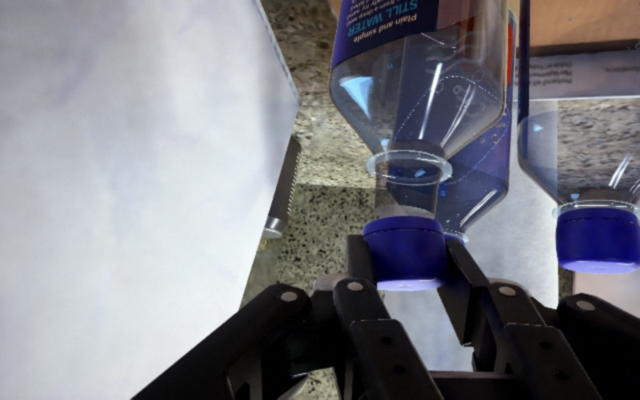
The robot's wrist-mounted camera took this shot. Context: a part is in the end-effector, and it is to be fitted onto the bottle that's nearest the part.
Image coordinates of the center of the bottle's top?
(403, 214)
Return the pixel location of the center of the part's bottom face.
(401, 227)
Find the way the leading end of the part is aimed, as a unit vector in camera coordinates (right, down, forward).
[0.01, -0.94, 0.33]
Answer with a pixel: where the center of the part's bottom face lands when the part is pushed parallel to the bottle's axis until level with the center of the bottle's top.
(402, 213)
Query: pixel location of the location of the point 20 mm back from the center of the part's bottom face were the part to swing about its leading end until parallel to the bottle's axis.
(396, 280)
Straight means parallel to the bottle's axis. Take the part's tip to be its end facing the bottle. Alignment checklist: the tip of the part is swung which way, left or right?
left
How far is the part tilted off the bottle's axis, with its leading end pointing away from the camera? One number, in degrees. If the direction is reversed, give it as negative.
1
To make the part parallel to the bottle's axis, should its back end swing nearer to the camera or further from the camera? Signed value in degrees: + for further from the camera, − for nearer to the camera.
1
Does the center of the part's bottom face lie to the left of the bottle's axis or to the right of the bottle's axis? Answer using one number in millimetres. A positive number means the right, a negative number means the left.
-0.4
